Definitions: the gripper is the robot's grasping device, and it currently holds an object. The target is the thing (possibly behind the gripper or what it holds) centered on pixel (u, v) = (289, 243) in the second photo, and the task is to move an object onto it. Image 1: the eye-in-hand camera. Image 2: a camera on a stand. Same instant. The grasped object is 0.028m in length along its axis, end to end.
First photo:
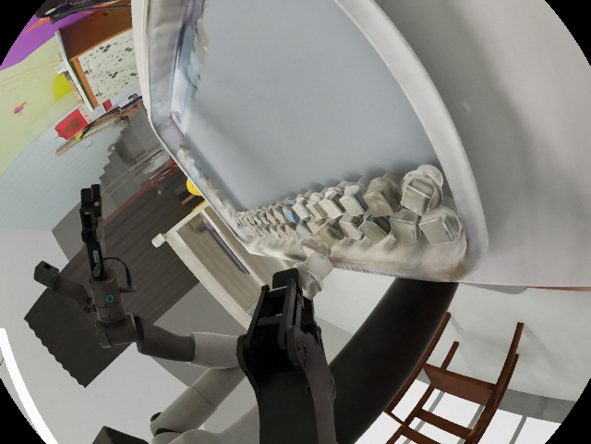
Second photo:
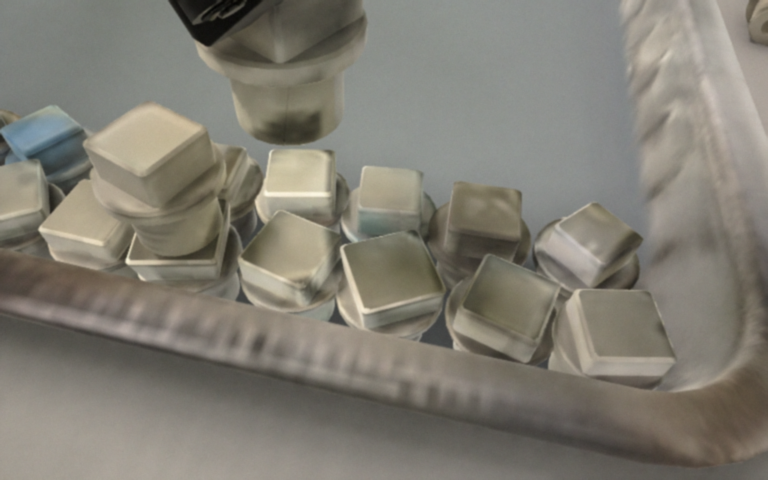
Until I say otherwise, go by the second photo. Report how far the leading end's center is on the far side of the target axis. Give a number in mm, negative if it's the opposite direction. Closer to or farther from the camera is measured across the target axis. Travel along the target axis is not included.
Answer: 0.2
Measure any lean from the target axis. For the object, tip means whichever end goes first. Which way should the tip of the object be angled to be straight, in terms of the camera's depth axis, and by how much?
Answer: Toward the camera, 2°
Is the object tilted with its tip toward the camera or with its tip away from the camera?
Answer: It's tilted 2° with its tip away from the camera.
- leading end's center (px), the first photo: [322, 260]
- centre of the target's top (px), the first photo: [349, 231]
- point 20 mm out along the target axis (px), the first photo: [334, 247]
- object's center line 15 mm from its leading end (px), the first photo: [310, 275]
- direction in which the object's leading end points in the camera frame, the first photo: [0.66, -0.63, 0.41]
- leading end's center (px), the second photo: [291, 114]
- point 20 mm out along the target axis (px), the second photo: [280, 182]
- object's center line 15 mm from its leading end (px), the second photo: [283, 40]
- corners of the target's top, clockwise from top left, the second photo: [278, 205], [342, 231], [302, 286], [234, 256]
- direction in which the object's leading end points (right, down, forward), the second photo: [-0.05, 0.62, 0.78]
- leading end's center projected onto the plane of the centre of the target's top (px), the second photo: [306, 240]
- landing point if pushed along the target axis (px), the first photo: [351, 229]
